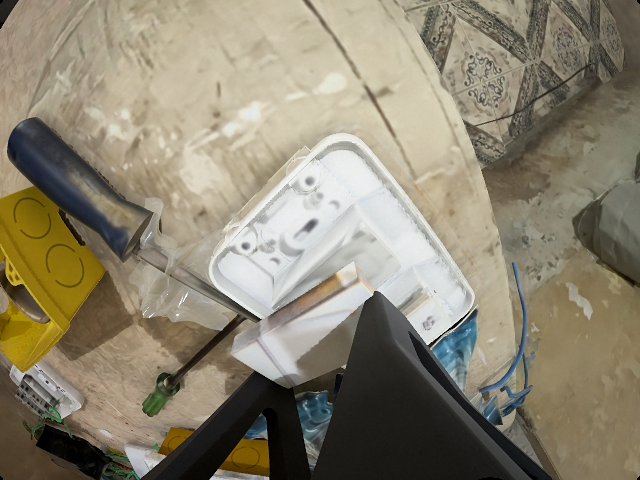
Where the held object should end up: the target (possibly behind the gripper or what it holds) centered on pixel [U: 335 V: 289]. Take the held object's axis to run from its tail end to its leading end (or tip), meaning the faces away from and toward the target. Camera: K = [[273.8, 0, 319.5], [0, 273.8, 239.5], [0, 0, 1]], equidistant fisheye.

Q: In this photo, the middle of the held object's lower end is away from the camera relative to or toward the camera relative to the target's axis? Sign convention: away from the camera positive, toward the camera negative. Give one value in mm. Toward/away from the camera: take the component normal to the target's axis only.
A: 0.9
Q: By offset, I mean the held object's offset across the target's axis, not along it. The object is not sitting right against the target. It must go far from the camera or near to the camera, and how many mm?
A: Near to the camera, by 0.9 mm.
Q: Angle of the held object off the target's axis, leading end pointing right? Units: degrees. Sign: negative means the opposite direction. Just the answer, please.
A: 6
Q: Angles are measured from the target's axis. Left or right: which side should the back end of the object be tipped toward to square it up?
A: Right
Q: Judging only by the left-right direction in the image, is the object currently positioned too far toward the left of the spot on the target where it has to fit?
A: Yes
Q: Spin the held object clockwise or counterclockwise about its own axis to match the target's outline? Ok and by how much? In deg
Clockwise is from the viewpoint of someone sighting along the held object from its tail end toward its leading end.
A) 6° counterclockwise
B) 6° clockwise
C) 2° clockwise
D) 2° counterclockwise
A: A
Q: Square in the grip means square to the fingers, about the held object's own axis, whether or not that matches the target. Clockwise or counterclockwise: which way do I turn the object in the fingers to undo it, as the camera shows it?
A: counterclockwise
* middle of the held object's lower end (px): (316, 331)
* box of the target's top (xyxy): [268, 225, 403, 338]
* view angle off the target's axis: 37°
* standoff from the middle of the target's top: 18.3 mm
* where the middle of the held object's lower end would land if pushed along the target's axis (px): (311, 296)
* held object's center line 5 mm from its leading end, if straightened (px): (317, 343)
